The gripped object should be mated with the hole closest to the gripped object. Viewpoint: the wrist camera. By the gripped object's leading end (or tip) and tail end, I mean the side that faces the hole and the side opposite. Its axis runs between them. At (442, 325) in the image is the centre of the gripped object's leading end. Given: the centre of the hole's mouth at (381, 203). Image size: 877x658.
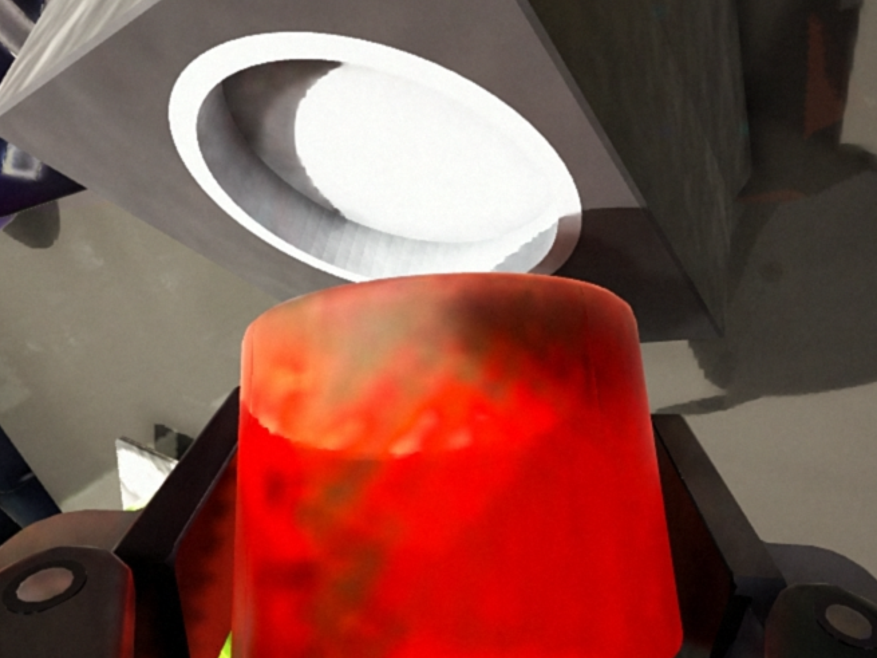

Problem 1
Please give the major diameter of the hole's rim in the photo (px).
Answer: 378 px

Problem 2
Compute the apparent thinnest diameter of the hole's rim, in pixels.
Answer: 202 px

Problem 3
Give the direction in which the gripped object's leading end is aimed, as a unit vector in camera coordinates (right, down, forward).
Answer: [-0.08, -0.98, 0.16]

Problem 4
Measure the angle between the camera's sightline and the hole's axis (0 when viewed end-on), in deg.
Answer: 58°

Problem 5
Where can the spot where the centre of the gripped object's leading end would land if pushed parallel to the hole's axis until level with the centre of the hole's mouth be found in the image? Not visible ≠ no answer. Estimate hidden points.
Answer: (468, 211)

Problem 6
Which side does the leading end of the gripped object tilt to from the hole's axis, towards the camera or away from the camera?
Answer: Towards

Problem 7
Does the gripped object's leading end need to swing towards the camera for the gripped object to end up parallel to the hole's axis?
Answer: No

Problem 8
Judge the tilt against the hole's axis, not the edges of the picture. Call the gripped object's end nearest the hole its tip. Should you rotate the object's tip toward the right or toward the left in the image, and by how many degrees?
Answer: Toward the right, 17°

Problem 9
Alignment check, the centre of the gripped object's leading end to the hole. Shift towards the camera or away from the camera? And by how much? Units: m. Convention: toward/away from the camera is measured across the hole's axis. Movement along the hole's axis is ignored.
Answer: Away, 0.0049 m

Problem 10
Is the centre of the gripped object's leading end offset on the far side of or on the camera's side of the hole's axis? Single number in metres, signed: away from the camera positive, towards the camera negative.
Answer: -0.0049

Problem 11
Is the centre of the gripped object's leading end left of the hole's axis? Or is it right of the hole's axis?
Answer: Right

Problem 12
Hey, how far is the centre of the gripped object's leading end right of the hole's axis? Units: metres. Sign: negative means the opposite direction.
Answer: +0.0134
